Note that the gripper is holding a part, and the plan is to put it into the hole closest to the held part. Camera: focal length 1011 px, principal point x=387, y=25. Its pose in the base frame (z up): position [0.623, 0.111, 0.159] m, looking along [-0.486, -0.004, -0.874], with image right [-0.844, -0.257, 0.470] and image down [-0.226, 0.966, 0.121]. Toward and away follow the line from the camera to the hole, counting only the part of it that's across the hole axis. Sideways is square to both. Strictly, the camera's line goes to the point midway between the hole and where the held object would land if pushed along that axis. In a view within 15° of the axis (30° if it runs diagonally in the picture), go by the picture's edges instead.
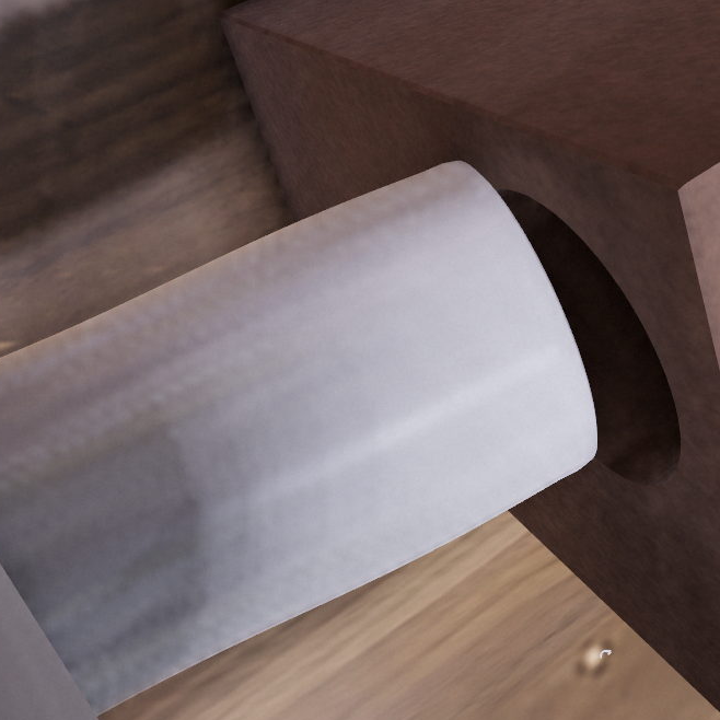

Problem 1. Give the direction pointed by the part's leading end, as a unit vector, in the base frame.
[-0.79, -0.58, 0.20]

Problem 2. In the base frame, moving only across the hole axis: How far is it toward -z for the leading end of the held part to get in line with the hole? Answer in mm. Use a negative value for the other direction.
0.4

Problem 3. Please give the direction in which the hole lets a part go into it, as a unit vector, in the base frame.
[-0.81, -0.59, 0.00]

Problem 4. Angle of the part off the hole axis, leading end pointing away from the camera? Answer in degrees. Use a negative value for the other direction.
-9

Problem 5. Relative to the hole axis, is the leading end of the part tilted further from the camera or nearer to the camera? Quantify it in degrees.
nearer, 9 deg

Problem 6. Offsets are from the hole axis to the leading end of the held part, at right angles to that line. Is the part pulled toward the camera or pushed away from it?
pulled

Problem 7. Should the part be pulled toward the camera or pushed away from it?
pushed
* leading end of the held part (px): x=521, y=305
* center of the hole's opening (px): x=566, y=336
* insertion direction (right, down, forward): [0.83, -0.39, 0.39]
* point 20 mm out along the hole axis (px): x=400, y=446
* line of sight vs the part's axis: 77 deg
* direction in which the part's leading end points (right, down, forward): [0.91, -0.36, 0.21]
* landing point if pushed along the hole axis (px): x=553, y=284
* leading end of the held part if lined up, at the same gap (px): x=535, y=357
